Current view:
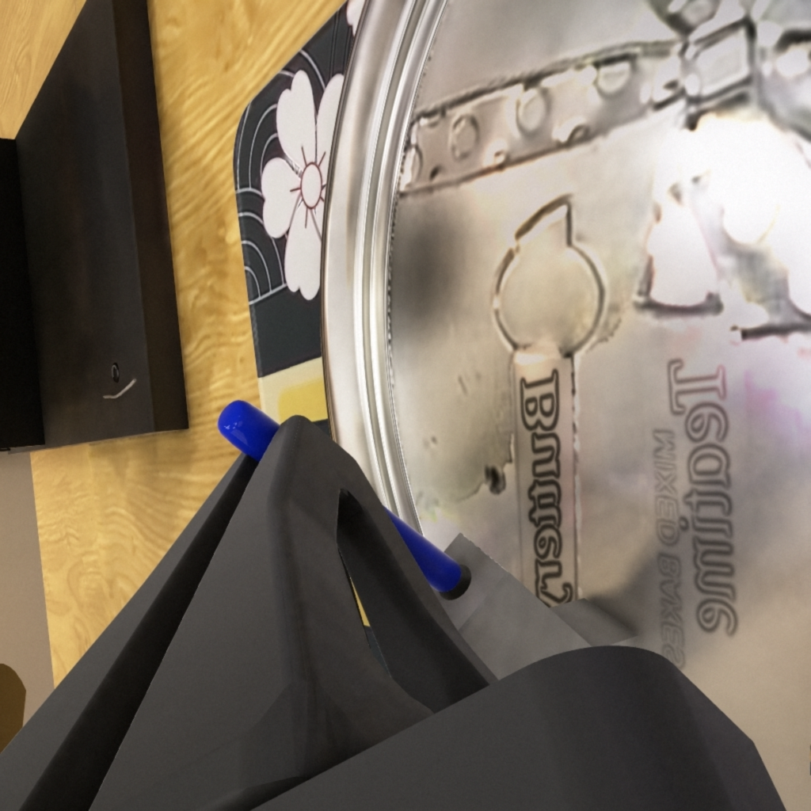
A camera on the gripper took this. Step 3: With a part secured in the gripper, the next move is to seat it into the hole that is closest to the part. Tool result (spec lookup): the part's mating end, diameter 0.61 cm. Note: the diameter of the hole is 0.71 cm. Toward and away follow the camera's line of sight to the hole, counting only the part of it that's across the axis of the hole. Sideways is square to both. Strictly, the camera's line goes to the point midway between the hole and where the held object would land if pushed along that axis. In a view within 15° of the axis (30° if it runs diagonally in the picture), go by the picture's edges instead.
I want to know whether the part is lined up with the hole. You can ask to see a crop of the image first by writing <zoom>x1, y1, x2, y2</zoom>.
<zoom>390, 520, 490, 620</zoom>
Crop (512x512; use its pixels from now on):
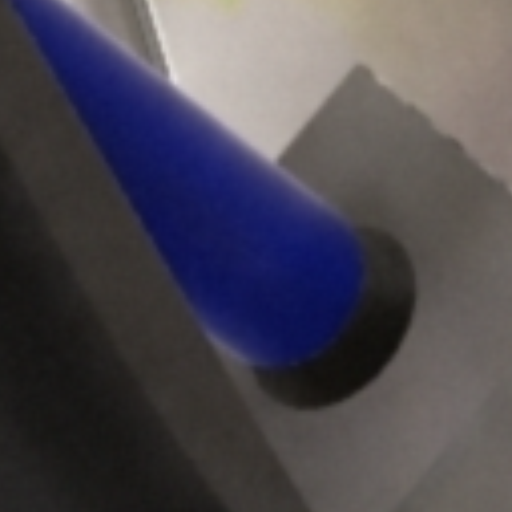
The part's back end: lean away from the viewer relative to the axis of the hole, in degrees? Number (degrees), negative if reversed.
-3
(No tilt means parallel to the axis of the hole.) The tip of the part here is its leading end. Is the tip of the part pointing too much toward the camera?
No
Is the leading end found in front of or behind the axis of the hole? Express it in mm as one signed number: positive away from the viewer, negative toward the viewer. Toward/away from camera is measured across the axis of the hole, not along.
0.3
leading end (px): (296, 290)
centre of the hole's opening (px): (331, 316)
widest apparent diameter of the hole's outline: 204 px
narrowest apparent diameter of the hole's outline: 144 px
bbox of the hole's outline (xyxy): [249, 226, 415, 409]
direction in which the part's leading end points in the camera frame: [0.58, 0.53, 0.62]
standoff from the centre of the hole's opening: 1.8 mm
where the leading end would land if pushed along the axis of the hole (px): (325, 314)
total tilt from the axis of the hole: 4°
